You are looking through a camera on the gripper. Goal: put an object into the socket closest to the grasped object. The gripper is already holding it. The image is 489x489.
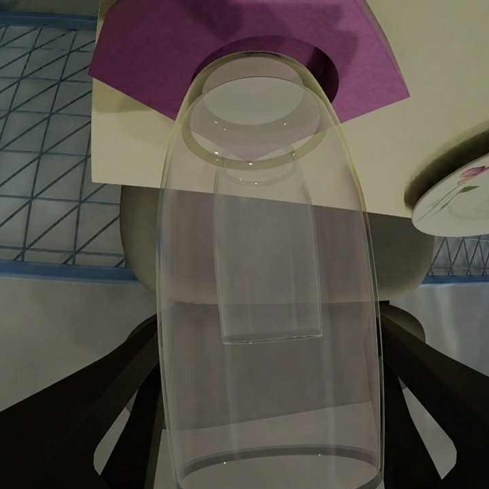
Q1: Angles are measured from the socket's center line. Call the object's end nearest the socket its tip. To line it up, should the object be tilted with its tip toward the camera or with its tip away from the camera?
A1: Tilt it 2° with its tip toward the camera.
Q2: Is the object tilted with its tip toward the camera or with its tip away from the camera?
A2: It's tilted 2° with its tip away from the camera.
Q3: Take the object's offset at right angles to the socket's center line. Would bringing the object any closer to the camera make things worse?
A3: Yes
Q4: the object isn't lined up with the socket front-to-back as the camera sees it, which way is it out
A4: forward, toward the camera
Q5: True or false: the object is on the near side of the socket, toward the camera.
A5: True
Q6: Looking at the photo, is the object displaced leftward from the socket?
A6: Yes
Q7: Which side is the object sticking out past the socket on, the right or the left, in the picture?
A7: left
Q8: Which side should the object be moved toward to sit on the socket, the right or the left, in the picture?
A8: right
